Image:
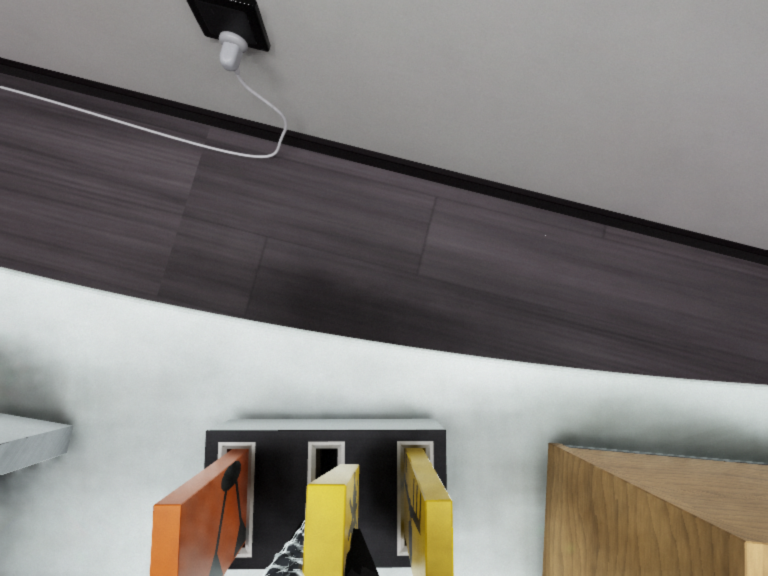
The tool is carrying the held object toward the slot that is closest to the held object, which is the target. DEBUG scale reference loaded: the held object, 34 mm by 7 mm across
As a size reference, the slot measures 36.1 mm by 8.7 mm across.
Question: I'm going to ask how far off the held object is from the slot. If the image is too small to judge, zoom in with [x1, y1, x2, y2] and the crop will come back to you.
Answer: [270, 356, 490, 576]
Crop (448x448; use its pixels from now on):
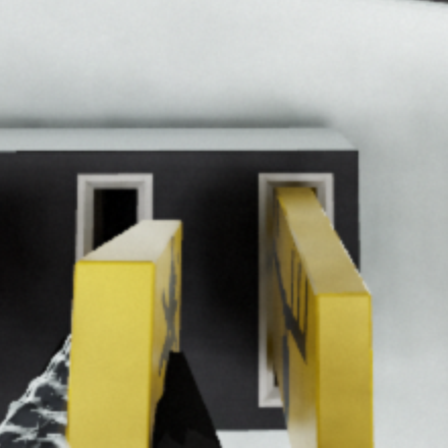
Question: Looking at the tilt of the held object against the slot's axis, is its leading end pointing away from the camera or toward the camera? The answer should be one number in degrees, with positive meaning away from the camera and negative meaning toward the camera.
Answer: 10
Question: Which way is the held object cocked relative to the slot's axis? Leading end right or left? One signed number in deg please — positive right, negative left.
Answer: 2
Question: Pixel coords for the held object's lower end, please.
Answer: (158,326)
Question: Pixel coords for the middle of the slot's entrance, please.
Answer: (113,289)
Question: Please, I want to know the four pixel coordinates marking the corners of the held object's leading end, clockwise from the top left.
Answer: (141,219), (182,220), (176,440), (134,440)
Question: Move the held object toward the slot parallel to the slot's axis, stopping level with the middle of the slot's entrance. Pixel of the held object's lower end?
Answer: (162,296)
